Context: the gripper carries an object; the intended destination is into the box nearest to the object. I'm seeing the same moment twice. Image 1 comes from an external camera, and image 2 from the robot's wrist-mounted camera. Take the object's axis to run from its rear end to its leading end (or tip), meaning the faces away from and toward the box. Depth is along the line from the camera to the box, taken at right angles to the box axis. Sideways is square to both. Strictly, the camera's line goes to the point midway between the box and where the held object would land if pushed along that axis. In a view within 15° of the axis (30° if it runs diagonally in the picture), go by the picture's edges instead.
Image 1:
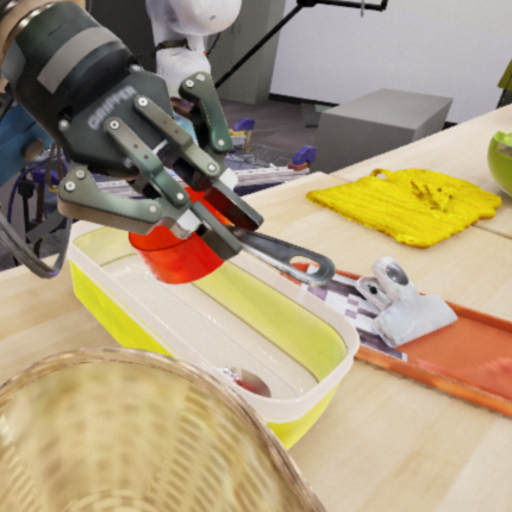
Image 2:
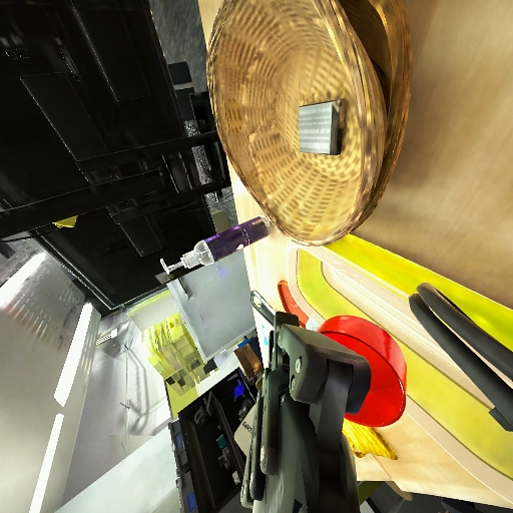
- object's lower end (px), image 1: [192, 250]
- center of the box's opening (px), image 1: [188, 272]
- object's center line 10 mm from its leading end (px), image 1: [186, 241]
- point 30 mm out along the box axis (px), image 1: [192, 239]
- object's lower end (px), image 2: [356, 352]
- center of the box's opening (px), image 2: [370, 339]
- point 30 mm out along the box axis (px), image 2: [349, 359]
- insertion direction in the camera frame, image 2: [0.83, -0.43, 0.35]
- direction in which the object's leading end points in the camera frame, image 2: [0.63, -0.18, 0.76]
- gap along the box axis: 20 mm
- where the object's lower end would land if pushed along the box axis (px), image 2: [370, 339]
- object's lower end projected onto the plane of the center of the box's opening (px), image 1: [189, 272]
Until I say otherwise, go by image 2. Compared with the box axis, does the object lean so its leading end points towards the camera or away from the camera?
away
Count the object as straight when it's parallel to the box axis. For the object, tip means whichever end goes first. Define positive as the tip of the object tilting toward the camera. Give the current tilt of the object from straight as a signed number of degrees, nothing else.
-28
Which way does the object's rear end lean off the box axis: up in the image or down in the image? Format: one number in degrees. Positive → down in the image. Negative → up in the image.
12
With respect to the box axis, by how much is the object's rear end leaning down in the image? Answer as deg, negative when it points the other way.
12
